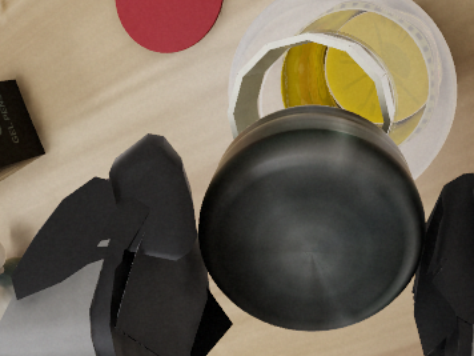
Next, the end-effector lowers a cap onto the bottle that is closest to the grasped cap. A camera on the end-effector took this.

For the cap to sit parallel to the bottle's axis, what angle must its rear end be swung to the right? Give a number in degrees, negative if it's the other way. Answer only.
-12

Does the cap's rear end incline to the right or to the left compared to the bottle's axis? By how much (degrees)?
Right, 12°

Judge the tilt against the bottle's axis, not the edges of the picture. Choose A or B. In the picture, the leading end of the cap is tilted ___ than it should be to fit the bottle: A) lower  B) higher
B

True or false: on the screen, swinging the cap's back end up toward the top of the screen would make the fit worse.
False

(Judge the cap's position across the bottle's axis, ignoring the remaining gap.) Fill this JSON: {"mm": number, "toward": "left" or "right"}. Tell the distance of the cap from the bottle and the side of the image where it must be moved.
{"mm": 3.0, "toward": "left"}

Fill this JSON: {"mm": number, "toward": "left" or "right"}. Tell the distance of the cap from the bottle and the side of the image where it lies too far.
{"mm": 3.0, "toward": "right"}

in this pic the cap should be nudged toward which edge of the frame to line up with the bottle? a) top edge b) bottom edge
a

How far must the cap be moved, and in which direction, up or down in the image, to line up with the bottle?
16.4 mm up

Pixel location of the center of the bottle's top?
[305, 117]

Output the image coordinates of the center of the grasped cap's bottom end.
[312, 201]

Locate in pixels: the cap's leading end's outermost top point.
[314, 103]

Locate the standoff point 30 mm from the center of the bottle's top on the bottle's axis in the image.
[261, 147]

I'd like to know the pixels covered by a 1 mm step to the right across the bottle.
4.6

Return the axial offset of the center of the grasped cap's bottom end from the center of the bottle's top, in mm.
5.7 mm

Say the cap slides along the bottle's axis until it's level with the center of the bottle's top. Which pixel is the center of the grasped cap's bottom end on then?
[318, 193]

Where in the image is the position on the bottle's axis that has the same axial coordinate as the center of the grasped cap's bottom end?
[299, 122]
